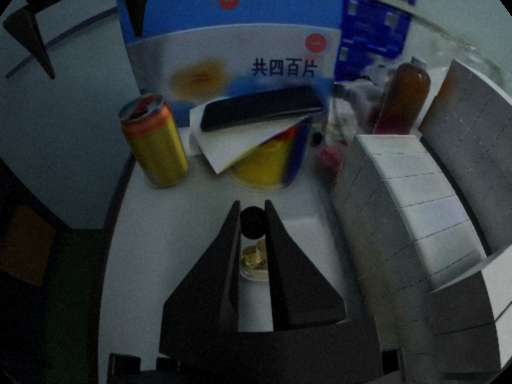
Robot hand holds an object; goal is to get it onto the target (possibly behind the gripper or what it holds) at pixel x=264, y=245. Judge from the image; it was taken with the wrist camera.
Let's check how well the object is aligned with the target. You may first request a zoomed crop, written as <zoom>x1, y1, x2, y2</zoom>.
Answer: <zoom>200, 170, 300, 270</zoom>
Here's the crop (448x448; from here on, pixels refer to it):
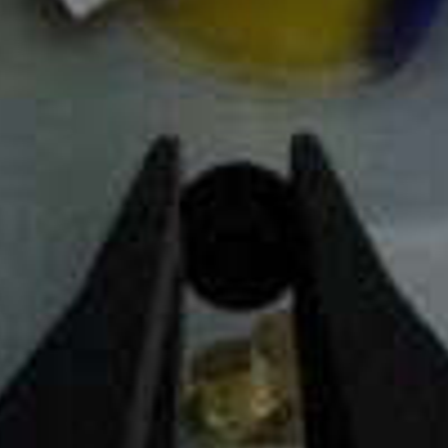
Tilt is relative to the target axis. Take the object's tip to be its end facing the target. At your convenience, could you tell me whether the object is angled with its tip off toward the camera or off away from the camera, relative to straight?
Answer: Toward
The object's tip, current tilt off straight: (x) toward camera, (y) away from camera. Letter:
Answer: x
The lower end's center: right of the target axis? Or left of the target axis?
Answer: Left
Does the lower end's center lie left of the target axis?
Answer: Yes
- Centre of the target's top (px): (288, 338)
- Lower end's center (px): (240, 269)
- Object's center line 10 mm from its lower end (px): (239, 220)
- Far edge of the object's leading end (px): (241, 227)
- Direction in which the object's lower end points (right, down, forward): [0.01, 0.75, 0.66]
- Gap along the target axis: 30.3 mm
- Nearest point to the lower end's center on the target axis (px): (291, 254)
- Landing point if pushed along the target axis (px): (245, 351)
